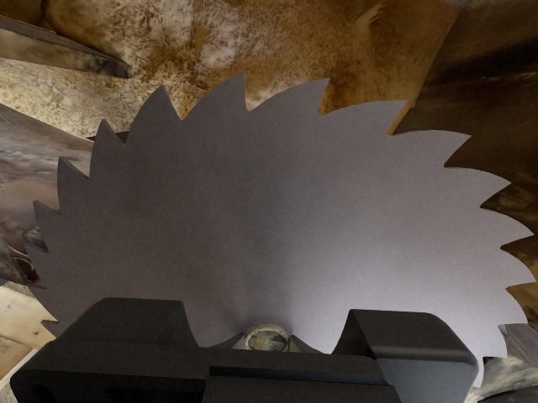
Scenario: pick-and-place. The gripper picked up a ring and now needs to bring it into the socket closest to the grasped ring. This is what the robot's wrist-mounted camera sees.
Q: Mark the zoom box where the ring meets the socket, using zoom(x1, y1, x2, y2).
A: zoom(230, 300, 330, 400)
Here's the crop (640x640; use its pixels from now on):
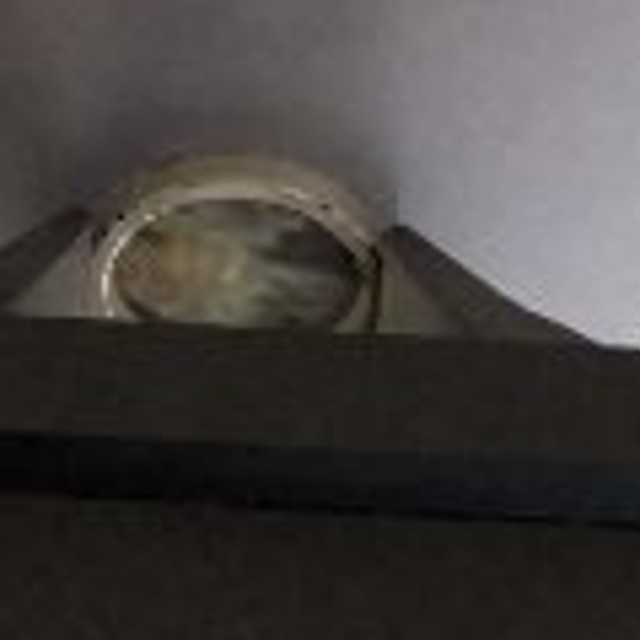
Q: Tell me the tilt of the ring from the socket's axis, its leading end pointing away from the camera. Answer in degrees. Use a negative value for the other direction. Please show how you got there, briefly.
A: If it were straight, the ring would be seen about 55° from end-on
It's seen about 51° from end-on
Its rear end leans 55 - 51 = 4° nearer to the camera, so its leading end points further from the camera
Answer: 4
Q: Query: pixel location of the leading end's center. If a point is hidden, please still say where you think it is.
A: [237, 266]
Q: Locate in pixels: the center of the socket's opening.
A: [234, 256]
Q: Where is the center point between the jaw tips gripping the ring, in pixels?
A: [231, 254]
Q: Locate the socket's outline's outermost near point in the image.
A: [240, 151]
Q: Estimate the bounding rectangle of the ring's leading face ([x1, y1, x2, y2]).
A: [87, 151, 388, 374]
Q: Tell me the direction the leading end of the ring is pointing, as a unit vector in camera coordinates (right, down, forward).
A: [0.04, -0.33, 0.94]
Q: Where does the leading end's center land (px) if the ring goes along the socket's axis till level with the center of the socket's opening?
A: [238, 245]
